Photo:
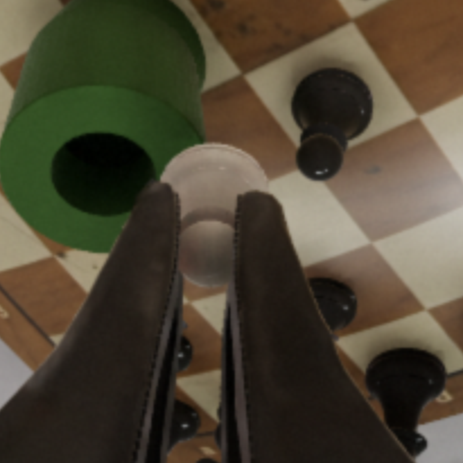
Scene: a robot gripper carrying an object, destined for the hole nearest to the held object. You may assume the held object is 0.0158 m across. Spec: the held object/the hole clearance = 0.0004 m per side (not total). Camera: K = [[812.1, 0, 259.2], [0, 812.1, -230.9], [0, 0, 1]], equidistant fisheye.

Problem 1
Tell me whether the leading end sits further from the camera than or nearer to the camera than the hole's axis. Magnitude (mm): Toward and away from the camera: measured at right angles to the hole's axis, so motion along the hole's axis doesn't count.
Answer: Nearer, 5 mm
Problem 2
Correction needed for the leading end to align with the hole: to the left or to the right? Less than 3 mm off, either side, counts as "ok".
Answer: Left
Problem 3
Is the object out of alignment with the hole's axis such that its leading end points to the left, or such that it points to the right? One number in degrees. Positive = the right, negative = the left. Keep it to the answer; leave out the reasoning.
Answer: 6.0
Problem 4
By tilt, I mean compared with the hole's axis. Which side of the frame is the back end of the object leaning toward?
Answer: Left
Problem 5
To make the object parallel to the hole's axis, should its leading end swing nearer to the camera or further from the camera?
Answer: Nearer
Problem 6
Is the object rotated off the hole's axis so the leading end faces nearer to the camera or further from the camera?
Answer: Further
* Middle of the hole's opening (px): (103, 175)
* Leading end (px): (214, 192)
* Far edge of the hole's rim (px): (106, 216)
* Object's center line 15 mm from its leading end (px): (211, 237)
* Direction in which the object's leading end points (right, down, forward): [-0.03, 0.11, 0.99]
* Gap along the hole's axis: 12 mm
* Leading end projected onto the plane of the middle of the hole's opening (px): (207, 148)
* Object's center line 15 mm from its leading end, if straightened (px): (223, 257)
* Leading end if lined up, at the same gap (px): (100, 220)
